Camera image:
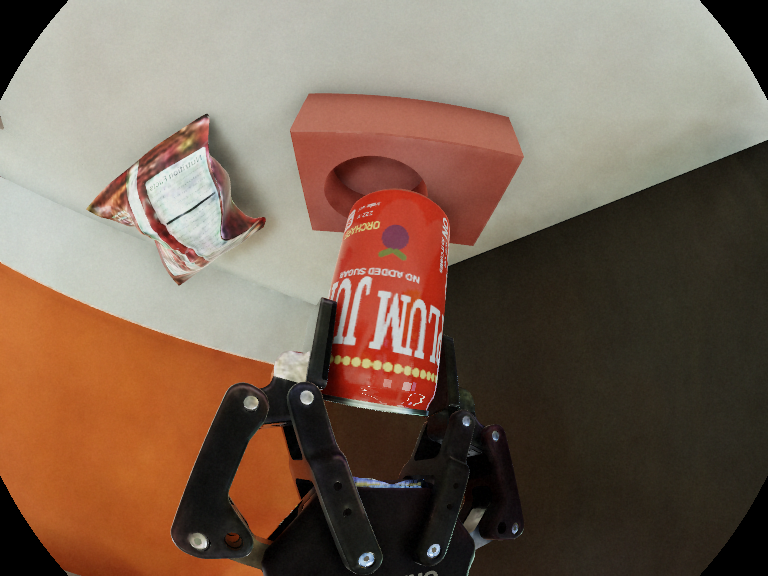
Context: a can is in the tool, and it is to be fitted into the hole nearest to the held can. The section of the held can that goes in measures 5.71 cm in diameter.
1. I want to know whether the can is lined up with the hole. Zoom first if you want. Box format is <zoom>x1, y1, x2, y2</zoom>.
<zoom>190, 30, 630, 470</zoom>
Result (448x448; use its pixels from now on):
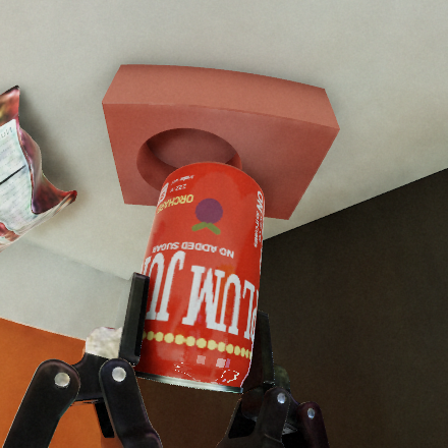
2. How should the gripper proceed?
Tilt the can's back end 5° to the right, pivoting on its leading end. Shift the can 15.2 mm to the left and 8.6 mm nearer to the camera. Then guide it straight in.
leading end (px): (214, 189)
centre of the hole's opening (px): (188, 168)
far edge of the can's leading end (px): (210, 212)
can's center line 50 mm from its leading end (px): (201, 271)
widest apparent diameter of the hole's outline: 106 px
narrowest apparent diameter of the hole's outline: 70 px
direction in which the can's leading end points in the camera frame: [0.15, -0.91, 0.39]
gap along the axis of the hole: 7.1 mm
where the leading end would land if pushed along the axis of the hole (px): (214, 180)
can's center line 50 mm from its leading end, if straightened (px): (209, 271)
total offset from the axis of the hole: 17.5 mm
